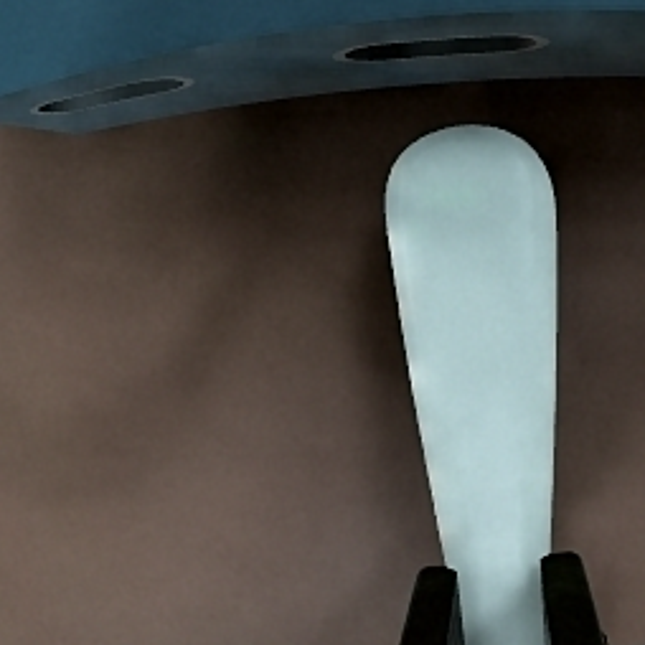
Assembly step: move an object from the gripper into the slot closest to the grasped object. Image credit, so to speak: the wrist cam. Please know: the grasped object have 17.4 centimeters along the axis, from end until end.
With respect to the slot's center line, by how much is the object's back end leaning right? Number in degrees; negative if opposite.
1
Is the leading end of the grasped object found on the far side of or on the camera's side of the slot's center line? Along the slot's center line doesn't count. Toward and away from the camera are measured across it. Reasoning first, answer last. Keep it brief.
Leading end at (463, 126), slot at (440, 48)
Gap along the axis ≈ 9.9 mm
Pushed straight in, it lands at (459, 61)
Its miss has a component of 14.2 px away from the camera
Scale that way ≈ 1.66 px/mm
Offset = 14.2 / 1.66 = 8.6 mm
So: Far side
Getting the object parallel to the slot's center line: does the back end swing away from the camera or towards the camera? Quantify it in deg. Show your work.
If it were straight, the object would be seen about 83° from end-on
It's seen about 72° from end-on
Its back end leans 83 - 72 = 11° towards the camera, so its leading end points away from the camera
So: 11° away
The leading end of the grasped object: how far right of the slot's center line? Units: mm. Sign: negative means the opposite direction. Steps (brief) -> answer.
Leading end at (463, 126), slot at (440, 48)
Gap along the axis ≈ 9.9 mm
Pushed straight in, it lands at (459, 61)
Its miss has a component of 18.0 px right
Scale that way ≈ 7.17 px/mm
Offset = 18.0 / 7.17 = 2.5 mm
So: 2.5
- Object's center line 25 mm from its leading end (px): (476, 297)
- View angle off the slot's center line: 76°
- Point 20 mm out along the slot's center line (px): (449, 194)
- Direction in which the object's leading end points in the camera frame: [-0.08, -1.00, 0.00]
